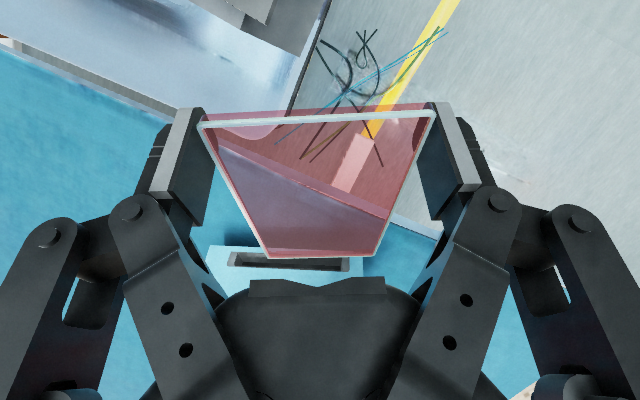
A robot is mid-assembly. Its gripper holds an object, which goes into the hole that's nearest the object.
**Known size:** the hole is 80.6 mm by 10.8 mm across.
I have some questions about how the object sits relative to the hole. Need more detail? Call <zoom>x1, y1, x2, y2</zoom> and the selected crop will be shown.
<zoom>120, 40, 440, 360</zoom>
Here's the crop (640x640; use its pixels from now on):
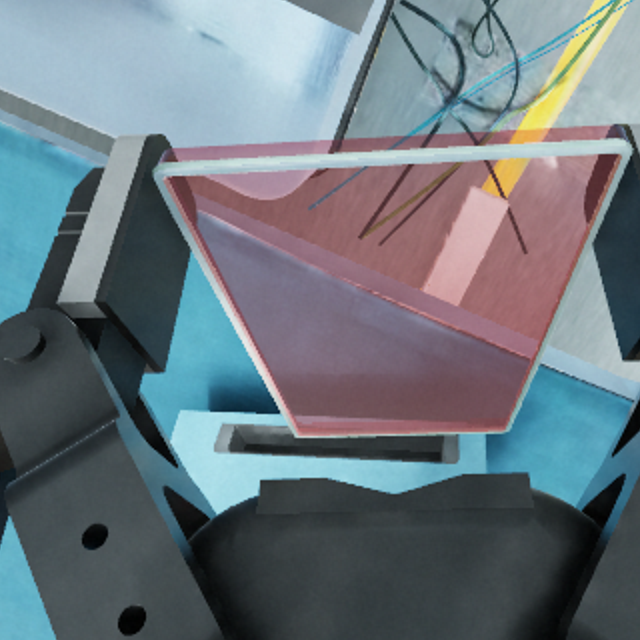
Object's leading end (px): (402, 428)
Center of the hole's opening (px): (336, 442)
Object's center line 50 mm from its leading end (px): (399, 360)
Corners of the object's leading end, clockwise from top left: (299, 423), (505, 418), (508, 434), (297, 439)
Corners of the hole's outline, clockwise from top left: (233, 425), (444, 434), (444, 461), (227, 451)
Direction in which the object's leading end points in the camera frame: [0.02, 0.55, 0.84]
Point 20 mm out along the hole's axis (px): (331, 419)
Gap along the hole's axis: 13.9 mm
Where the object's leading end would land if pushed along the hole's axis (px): (402, 445)

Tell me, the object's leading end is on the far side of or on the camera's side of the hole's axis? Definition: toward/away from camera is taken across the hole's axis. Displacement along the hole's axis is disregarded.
Camera's side

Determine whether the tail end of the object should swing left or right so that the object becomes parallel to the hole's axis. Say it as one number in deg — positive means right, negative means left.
1.5

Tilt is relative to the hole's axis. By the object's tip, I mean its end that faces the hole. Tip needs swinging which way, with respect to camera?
Toward the camera.

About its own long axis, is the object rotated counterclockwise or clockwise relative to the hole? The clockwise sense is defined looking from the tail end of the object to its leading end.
Counterclockwise

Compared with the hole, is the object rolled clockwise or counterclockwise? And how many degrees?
Counterclockwise, 3.9°
